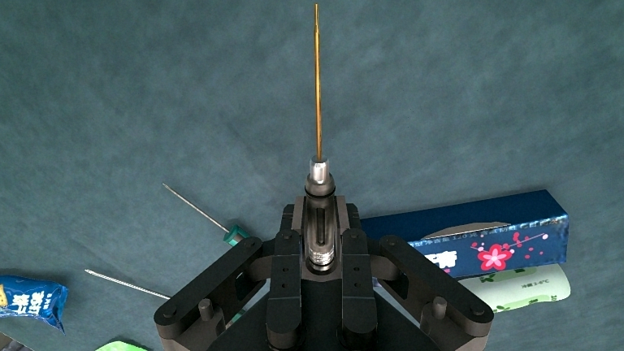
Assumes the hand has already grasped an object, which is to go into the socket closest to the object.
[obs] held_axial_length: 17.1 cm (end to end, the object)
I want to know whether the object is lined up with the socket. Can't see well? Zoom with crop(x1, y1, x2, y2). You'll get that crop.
crop(280, 200, 400, 320)
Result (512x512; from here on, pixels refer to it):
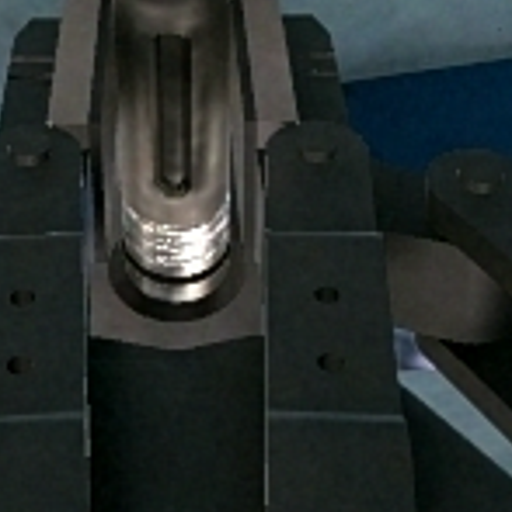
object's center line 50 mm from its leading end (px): [172, 48]
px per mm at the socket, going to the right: 5.9
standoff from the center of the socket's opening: 0.11 cm
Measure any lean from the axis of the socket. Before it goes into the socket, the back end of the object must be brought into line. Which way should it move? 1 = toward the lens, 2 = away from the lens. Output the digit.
2
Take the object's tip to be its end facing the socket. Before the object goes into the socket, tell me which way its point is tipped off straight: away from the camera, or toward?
Away
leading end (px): [177, 265]
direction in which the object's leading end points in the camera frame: [0.03, 0.80, 0.60]
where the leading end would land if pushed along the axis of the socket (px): [177, 269]
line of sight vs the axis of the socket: 42.2°
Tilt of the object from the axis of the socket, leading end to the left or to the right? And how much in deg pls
left, 0.1°
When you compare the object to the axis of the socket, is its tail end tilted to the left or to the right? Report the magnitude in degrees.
right, 0.1°
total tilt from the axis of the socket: 3.5°
